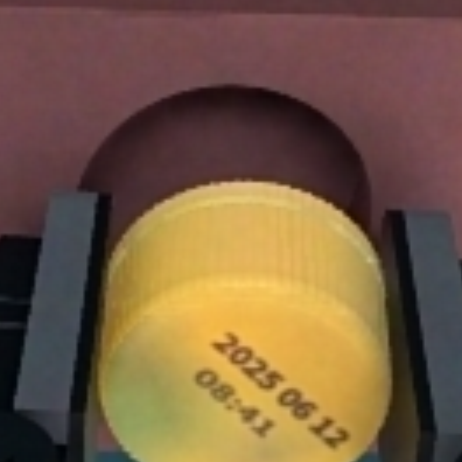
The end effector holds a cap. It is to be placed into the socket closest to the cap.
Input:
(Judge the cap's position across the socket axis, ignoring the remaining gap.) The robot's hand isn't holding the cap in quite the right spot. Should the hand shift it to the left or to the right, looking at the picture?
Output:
It should shift it to the left.
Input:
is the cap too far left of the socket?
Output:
no
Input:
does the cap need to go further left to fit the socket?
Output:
yes
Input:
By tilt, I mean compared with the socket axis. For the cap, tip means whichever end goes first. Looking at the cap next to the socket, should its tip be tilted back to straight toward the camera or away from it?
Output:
Its tip should be tilted back away from the camera.
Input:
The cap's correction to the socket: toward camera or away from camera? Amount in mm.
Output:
Toward camera, 2 mm.
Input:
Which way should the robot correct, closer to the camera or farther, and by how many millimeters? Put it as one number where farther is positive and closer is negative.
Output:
-2 mm
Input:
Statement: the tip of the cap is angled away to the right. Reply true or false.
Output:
true
